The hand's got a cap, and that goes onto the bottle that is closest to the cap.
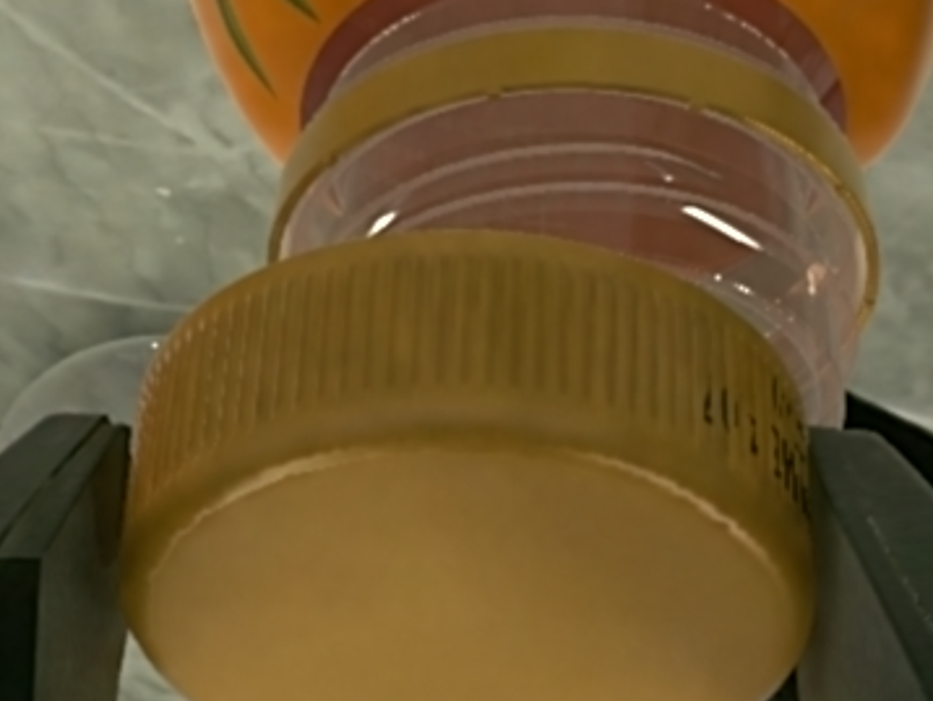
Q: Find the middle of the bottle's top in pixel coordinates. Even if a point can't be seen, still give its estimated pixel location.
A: (570, 418)

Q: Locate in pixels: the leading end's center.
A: (471, 440)

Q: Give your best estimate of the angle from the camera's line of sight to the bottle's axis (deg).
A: 56°

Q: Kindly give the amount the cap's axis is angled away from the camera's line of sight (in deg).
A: 56°

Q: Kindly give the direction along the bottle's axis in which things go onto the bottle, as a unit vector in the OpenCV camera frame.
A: [0.04, -0.71, 0.71]

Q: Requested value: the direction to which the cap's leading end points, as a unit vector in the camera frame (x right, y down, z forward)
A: [0.04, -0.69, 0.72]

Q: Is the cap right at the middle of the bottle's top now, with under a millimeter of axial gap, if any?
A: No

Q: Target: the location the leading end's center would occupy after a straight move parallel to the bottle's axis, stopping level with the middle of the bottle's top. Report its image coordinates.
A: (473, 378)

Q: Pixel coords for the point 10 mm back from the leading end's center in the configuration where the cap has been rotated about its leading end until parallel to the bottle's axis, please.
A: (466, 588)

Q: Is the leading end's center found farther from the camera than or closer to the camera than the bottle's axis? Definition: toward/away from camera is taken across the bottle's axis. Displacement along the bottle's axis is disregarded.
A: Closer

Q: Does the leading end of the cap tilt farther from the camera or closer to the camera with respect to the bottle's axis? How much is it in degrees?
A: Farther, 1°
